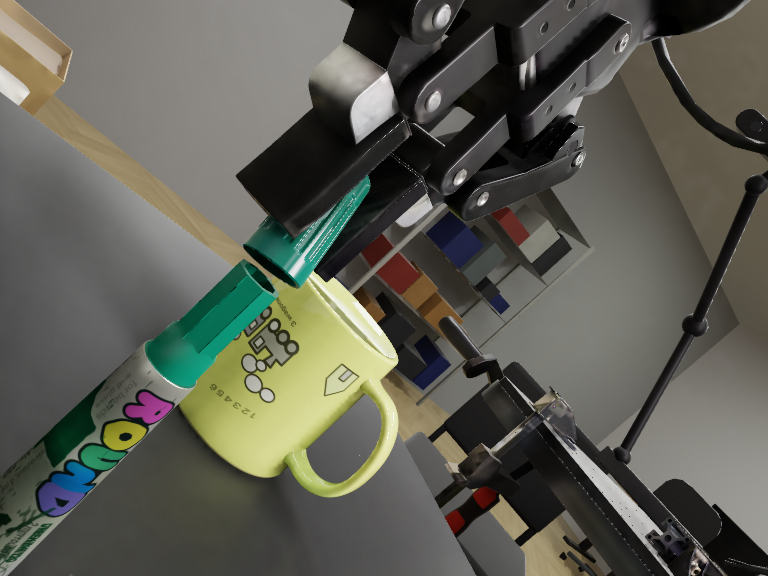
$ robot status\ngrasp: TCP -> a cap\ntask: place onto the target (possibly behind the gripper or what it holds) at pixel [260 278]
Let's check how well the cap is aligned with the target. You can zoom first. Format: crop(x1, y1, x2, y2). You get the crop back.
crop(210, 190, 330, 310)
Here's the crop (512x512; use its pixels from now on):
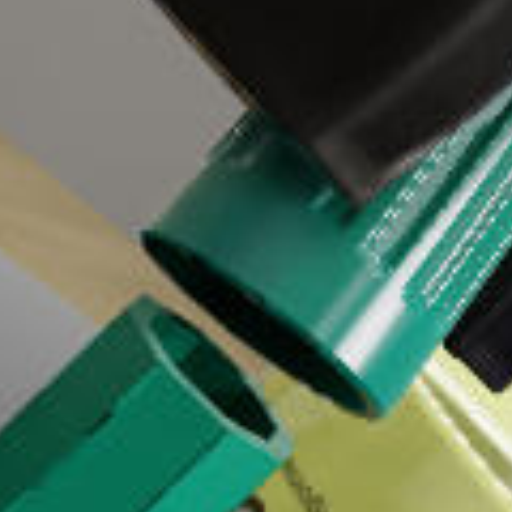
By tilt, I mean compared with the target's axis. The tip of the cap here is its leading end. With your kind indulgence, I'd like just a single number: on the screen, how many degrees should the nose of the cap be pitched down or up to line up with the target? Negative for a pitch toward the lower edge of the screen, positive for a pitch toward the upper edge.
+8°
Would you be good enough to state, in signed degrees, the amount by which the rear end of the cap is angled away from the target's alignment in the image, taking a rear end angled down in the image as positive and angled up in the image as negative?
-8°
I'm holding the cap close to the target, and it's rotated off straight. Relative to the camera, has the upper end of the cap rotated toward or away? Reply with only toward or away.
away
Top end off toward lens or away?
away
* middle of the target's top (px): [213, 377]
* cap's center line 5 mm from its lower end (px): [315, 263]
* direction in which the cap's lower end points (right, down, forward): [-0.57, 0.79, -0.23]
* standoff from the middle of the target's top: 3.7 mm
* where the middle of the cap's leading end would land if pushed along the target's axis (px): [215, 376]
